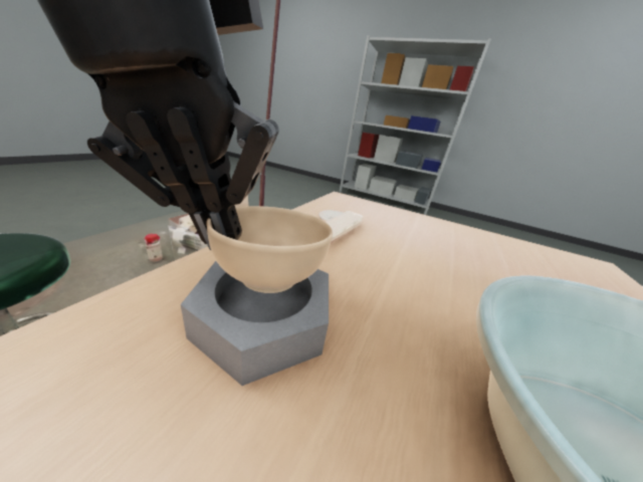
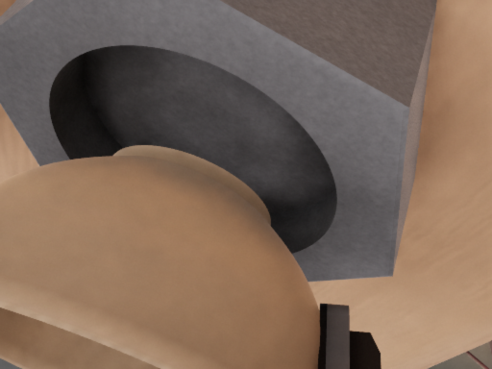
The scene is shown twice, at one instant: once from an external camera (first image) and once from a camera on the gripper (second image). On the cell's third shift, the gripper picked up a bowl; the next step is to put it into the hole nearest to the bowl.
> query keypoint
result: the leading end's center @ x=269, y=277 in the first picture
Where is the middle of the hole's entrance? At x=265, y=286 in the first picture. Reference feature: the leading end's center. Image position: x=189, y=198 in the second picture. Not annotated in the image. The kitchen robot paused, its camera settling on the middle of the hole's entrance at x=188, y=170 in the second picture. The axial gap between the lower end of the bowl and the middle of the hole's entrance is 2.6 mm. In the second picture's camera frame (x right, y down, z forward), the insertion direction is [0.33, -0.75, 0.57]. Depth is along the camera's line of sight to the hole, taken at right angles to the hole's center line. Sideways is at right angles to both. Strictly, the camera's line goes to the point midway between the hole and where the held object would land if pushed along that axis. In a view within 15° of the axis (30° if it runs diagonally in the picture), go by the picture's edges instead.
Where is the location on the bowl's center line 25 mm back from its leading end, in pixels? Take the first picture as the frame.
x=271, y=252

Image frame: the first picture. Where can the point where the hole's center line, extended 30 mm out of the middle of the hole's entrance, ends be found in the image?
x=266, y=257

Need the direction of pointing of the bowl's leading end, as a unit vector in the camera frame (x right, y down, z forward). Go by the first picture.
[-0.15, 0.92, 0.36]

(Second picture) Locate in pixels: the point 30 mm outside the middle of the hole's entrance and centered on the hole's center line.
x=139, y=262

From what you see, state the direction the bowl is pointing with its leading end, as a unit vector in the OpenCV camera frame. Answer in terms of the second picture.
[0.32, -0.82, 0.48]

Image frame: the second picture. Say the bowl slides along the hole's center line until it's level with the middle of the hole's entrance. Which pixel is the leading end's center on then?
x=192, y=191

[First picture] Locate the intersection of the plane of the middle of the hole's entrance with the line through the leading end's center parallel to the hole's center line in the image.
x=269, y=279

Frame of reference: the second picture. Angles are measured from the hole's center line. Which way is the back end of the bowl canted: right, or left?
It's canted right.

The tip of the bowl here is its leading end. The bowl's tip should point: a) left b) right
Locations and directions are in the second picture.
b

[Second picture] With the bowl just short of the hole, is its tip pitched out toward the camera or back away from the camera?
Out toward the camera

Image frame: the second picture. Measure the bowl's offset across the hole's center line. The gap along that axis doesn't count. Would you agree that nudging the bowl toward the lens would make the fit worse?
No

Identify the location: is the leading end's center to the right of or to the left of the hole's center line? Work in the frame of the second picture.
Right

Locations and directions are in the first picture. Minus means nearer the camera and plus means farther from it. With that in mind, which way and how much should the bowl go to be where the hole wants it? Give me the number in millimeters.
-9.3 mm

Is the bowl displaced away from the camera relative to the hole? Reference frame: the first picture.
Yes
